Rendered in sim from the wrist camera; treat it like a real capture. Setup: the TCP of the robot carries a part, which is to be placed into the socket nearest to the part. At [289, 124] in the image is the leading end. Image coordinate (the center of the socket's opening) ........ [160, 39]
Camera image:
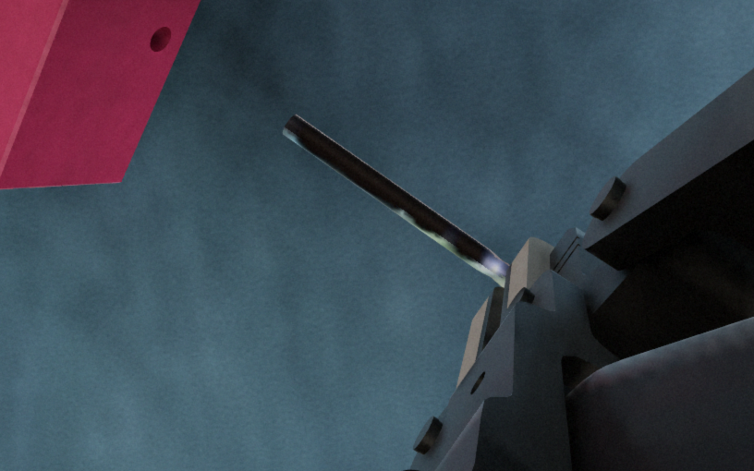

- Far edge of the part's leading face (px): [292, 126]
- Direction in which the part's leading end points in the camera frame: [-0.82, -0.57, 0.04]
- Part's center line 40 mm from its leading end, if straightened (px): [477, 255]
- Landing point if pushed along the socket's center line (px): [172, 42]
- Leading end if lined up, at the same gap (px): [279, 122]
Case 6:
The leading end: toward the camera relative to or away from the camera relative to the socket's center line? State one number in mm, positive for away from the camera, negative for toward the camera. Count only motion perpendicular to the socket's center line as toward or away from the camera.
3.3
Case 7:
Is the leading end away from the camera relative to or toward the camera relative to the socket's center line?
Away
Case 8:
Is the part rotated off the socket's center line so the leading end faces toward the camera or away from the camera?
Toward
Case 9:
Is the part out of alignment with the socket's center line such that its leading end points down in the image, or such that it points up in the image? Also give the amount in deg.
0.0°
